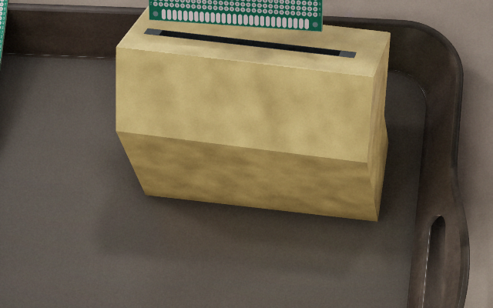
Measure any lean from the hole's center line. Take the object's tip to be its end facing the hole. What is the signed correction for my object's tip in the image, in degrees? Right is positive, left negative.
-2°

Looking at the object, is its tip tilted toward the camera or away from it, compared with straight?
toward

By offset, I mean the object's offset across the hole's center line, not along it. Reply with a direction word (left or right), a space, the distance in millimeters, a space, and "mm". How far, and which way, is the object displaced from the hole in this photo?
left 6.8 mm

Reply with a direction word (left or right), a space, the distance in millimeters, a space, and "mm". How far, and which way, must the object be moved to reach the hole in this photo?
right 6.8 mm

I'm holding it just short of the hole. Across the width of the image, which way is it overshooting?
To the left.

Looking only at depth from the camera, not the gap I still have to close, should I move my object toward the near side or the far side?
Toward the far side.

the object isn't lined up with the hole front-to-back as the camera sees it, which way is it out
forward, toward the camera
